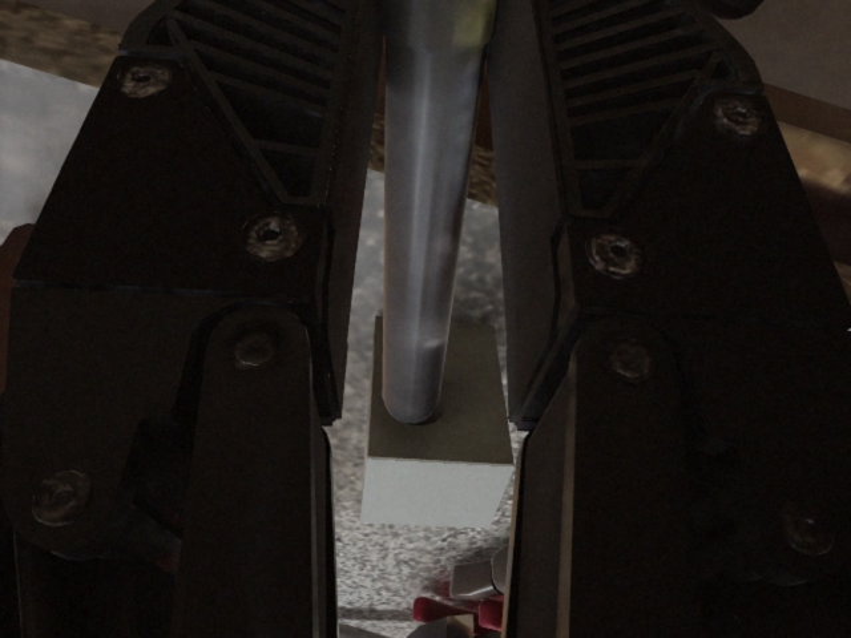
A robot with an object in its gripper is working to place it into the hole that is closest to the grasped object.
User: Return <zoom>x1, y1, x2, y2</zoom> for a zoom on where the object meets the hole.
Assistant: <zoom>290, 210, 600, 520</zoom>
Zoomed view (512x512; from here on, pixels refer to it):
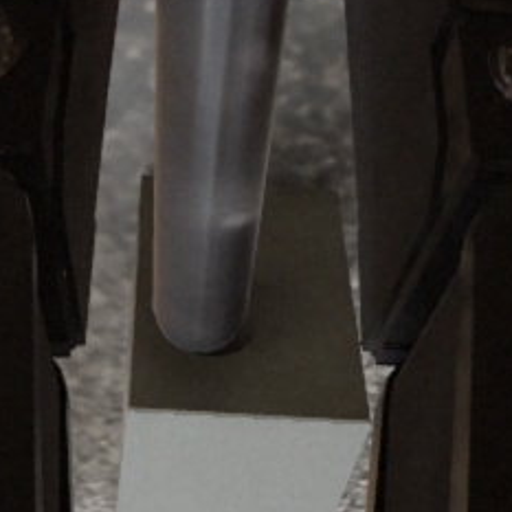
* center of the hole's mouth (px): (210, 315)
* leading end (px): (199, 319)
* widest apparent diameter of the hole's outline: 101 px
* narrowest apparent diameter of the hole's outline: 78 px
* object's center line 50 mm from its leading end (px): (216, 89)
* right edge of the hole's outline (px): (260, 324)
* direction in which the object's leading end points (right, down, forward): [-0.06, 0.71, 0.70]
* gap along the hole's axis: 6.5 mm
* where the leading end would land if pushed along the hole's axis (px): (195, 342)
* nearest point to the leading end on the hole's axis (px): (214, 291)

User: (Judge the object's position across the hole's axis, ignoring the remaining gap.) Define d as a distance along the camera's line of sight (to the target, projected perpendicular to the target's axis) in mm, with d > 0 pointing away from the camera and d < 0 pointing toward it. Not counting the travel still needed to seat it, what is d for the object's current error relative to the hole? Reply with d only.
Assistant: -6.6

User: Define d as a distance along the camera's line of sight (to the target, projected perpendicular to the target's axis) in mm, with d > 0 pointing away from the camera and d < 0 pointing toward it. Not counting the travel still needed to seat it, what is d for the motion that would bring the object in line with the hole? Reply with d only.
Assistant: 6.6

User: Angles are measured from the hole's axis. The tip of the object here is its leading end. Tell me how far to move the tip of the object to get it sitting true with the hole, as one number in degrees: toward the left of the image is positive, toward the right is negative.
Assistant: 4°

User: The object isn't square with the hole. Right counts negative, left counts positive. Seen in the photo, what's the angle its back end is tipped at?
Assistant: 4°

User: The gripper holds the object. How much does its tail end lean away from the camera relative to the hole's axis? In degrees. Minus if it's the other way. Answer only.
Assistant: -1
